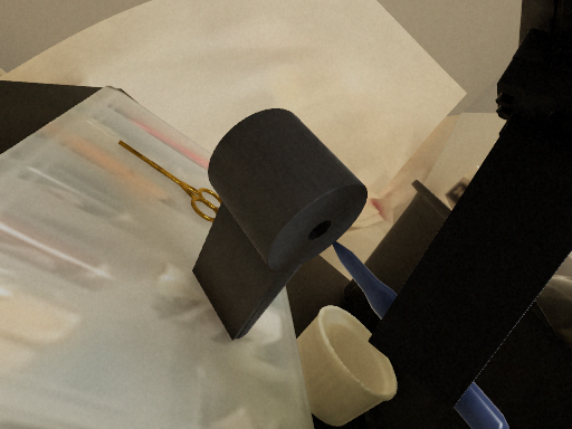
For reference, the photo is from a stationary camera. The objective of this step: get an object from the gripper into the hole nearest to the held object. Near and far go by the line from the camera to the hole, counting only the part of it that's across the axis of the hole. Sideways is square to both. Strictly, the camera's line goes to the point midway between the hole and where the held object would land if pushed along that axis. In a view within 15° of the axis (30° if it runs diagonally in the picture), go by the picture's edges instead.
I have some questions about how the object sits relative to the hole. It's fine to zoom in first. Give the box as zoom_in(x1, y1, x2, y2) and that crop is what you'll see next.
zoom_in(270, 210, 430, 370)
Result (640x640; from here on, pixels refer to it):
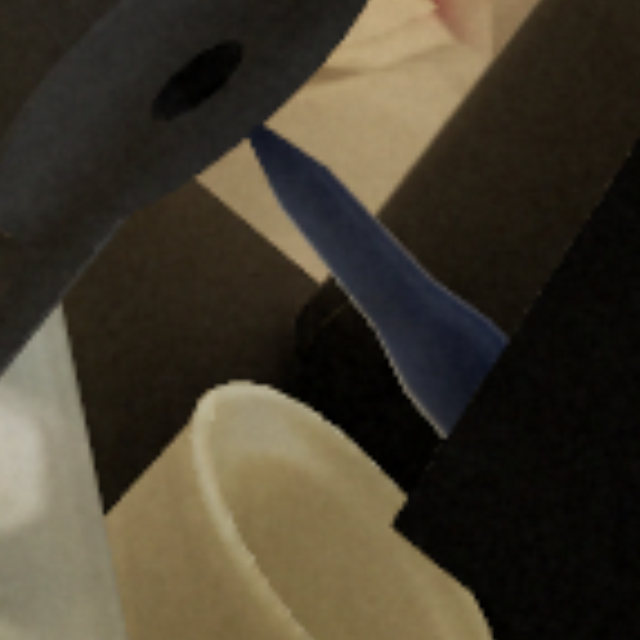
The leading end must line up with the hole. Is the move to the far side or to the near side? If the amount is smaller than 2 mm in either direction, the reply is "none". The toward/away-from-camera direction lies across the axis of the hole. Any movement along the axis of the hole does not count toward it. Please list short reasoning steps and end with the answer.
Leading end at (254, 130), hole at (197, 81)
Gap along the axis ≈ 8.0 mm
Pushed straight in, it lands at (205, 70)
Its miss has a component of 3.7 px to the near side
Scale that way ≈ 3.59 px/mm
Offset = 3.7 / 3.59 = 1.0 mm
=> none
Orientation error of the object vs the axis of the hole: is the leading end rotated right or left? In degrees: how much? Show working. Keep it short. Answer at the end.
Leading end at (254, 130)
20 mm back along its center line: (394, 293)
If it were straight, that would be at (392, 293)
The difference has a component of 1.8 px right
At about 11.08 px/mm, that's 1.8 / 11.08 = 0.2 mm
Its tail end leans asin(0.2 / 20) = 1° that way, so its leading end points left
=> 1° left
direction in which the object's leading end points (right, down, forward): [-0.58, -0.71, 0.41]
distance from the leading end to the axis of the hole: 1.6 mm
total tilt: 2°
